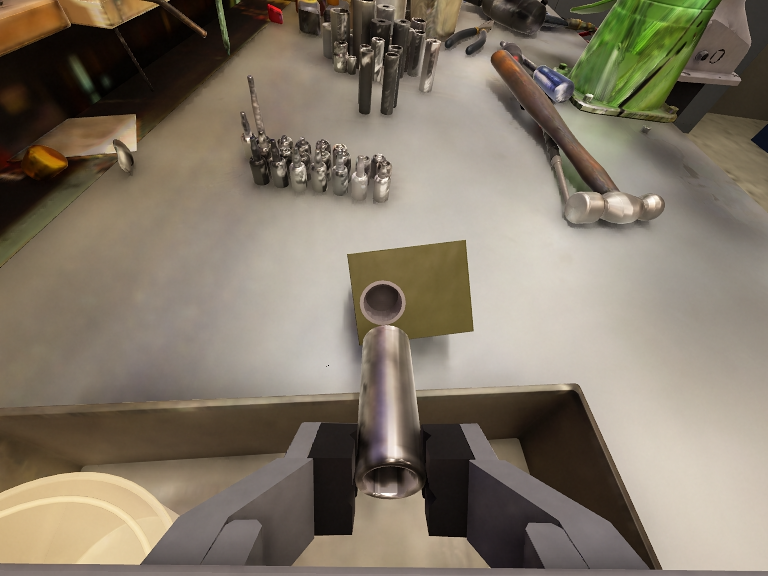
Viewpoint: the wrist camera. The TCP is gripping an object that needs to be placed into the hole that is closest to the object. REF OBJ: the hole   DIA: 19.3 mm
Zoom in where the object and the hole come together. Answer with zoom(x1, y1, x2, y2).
zoom(270, 240, 540, 510)
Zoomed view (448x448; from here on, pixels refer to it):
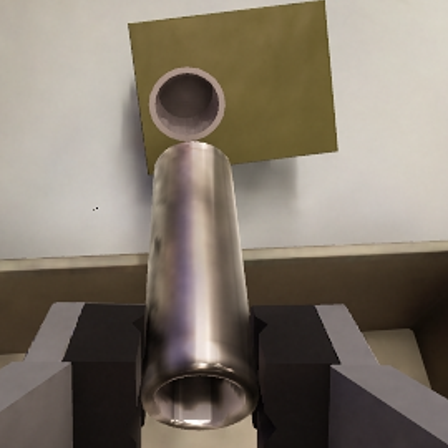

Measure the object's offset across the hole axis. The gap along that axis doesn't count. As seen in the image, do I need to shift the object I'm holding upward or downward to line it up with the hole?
upward

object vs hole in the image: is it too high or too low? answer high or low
low
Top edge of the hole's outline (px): (187, 72)
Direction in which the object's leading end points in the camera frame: [-0.01, -0.53, 0.85]

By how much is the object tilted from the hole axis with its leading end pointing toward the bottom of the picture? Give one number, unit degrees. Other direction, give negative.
-25

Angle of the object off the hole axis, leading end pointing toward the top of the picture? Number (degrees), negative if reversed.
25
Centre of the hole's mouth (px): (187, 104)
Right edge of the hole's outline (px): (219, 104)

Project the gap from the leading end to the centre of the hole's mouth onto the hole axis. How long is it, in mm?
Hard to tell from nearly end-on: roughly 28 to 45 mm. A side view would help.
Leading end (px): (192, 169)
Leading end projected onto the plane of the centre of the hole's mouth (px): (188, 129)
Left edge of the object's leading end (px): (154, 169)
